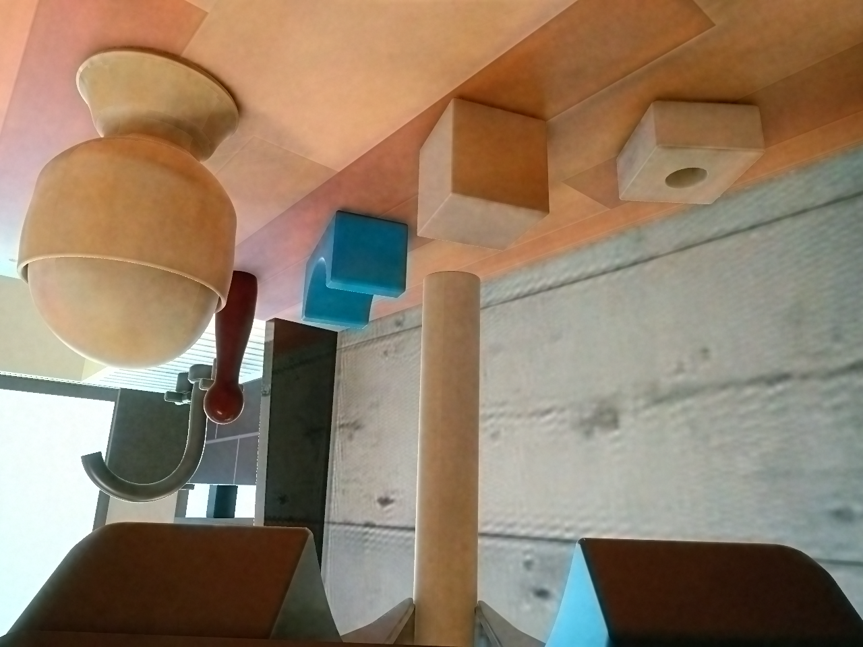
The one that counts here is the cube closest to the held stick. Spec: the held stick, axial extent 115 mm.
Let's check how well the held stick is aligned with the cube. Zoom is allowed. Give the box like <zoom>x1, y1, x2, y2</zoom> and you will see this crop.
<zoom>190, 60, 640, 510</zoom>
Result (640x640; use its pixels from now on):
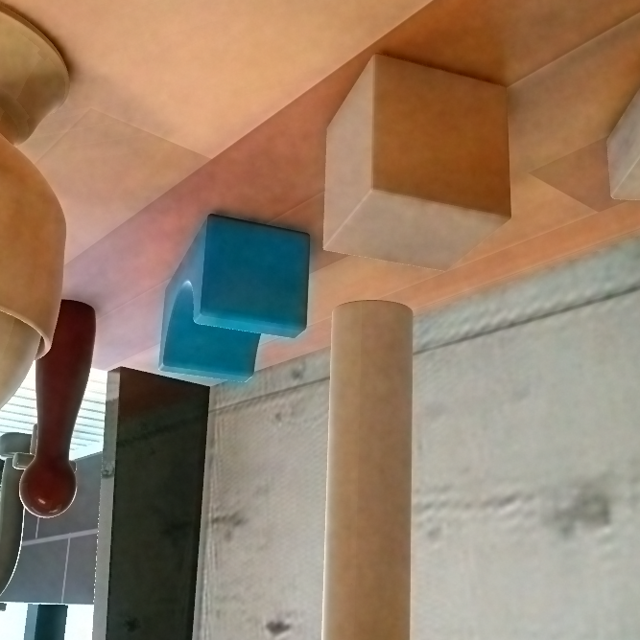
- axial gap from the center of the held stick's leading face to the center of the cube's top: 18.2 mm
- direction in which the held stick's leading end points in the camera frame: [0.02, -0.98, 0.21]
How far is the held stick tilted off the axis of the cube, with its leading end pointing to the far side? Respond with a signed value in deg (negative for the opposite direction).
-5
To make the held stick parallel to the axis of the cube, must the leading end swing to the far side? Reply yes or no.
yes
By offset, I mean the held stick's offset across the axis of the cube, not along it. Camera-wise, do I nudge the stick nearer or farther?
farther
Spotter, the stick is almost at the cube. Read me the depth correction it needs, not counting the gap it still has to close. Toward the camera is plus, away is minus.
-5.0 mm
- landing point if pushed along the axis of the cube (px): [373, 224]
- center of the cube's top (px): [413, 235]
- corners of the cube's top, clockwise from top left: [372, 189], [513, 218], [446, 273], [321, 250]
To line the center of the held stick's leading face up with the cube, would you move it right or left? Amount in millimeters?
7.8 mm right
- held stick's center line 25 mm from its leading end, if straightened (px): [370, 439]
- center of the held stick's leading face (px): [372, 311]
